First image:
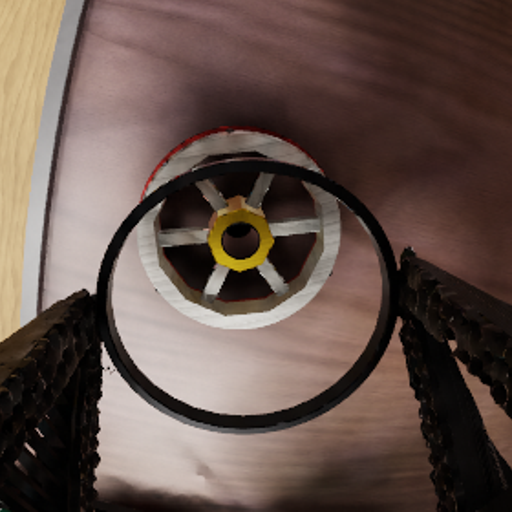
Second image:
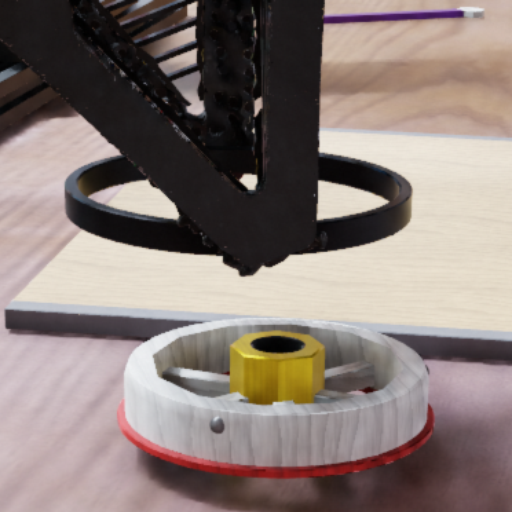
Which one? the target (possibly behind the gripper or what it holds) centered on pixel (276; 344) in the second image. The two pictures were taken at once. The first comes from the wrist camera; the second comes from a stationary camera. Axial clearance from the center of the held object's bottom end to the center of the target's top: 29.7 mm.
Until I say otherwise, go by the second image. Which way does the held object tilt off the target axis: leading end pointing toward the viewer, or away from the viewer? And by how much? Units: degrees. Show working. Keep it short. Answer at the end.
If it were straight, the held object would be seen about 76° from end-on
It's seen about 76° from end-on
Its back end leans 76 - 76 = 0°
Answer: 0°

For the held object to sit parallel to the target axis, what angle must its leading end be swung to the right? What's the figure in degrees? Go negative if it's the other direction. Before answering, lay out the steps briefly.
Leading end at (239, 210)
10 mm back along its center line: (239, 163)
If it were straight, that would be at (239, 163)
The difference has a component of 0.1 px to the left
At about 4.84 px/mm, that's 0.1 / 4.84 = 0.0 mm
Its back end leans asin(0.0 / 10) = 0° that way
Answer: 0

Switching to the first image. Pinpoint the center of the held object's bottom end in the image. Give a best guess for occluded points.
(249, 307)

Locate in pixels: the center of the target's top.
(241, 241)

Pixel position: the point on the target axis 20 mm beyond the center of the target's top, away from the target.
(244, 262)

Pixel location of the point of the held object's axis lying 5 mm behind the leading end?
(250, 316)

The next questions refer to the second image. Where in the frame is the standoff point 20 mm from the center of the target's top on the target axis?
(278, 255)

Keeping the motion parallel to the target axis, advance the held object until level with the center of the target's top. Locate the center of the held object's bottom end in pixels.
(238, 345)

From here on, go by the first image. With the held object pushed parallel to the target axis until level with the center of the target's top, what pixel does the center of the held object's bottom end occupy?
(243, 267)
